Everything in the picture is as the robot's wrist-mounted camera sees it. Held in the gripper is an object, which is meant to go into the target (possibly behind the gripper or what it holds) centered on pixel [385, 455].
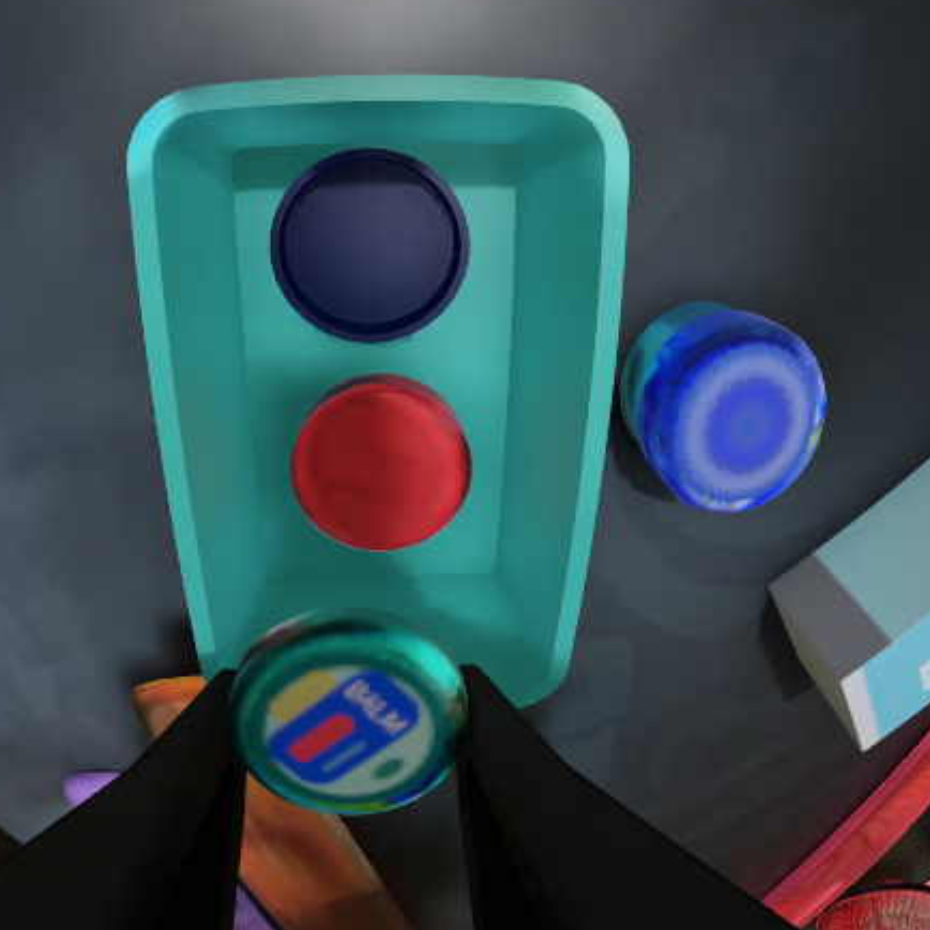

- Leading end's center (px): [348, 709]
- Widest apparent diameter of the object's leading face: 234 px
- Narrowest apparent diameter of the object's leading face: 186 px
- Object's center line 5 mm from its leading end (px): [348, 728]
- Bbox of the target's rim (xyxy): [148, 110, 605, 702]
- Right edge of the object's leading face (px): [466, 704]
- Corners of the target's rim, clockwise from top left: [148, 117], [605, 110], [545, 694], [225, 702]
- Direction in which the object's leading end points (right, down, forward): [0.00, -0.32, 0.95]
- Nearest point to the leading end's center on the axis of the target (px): [391, 512]
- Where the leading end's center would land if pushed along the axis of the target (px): [349, 638]
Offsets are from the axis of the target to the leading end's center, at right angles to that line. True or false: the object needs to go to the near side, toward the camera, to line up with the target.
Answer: True
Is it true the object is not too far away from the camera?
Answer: No
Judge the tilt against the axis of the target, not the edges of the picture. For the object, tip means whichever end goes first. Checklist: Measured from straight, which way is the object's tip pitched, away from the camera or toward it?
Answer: The tip is pitched 9° away from the camera.
